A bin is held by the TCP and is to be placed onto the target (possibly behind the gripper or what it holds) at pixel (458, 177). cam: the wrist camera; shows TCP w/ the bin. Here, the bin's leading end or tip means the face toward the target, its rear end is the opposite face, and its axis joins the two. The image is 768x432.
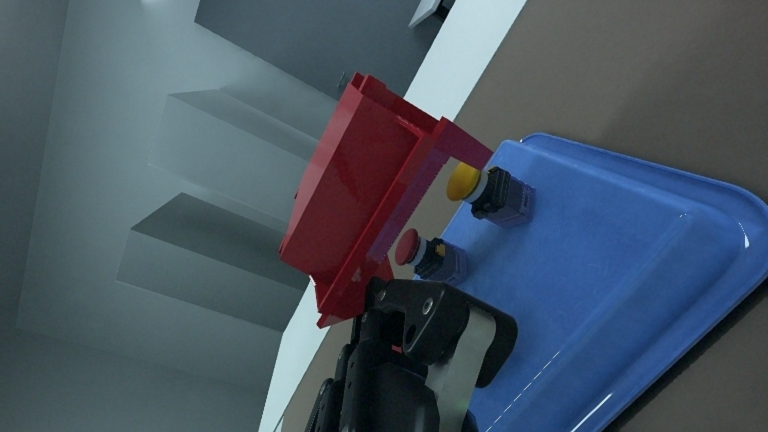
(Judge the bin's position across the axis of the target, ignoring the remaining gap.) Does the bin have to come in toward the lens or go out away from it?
out

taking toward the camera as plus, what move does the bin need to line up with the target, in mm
-13.7 mm

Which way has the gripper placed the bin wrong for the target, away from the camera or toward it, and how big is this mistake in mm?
Toward the camera, 13.7 mm.

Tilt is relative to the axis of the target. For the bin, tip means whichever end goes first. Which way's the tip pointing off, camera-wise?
Away from the camera.

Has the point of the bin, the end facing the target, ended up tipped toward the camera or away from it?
Away from it

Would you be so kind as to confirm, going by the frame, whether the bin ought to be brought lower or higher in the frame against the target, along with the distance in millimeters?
Higher, 28.4 mm
